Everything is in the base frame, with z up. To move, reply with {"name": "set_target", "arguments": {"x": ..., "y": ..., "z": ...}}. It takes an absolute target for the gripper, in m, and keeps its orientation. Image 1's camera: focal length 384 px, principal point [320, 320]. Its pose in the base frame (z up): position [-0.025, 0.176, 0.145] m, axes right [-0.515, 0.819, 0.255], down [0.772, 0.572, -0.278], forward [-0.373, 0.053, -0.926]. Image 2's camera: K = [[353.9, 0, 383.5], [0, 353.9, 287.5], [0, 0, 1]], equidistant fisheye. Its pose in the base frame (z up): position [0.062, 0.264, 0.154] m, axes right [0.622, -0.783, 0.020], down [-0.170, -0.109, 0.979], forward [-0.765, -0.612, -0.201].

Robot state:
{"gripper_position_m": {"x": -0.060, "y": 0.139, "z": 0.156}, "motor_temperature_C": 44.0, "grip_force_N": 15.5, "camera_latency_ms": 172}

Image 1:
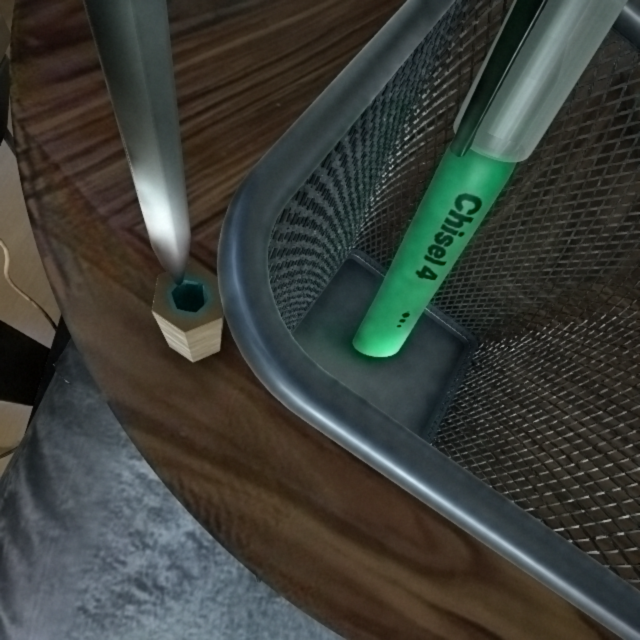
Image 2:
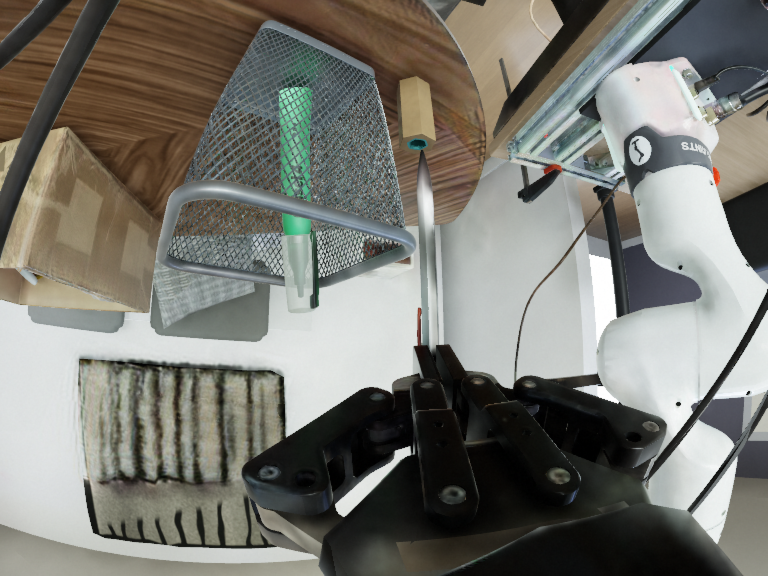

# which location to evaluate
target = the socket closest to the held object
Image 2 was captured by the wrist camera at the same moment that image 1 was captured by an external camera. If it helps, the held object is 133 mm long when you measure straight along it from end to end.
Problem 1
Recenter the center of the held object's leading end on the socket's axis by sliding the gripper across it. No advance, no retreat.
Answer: {"name": "set_target", "arguments": {"x": -0.060, "y": 0.143, "z": 0.156}}
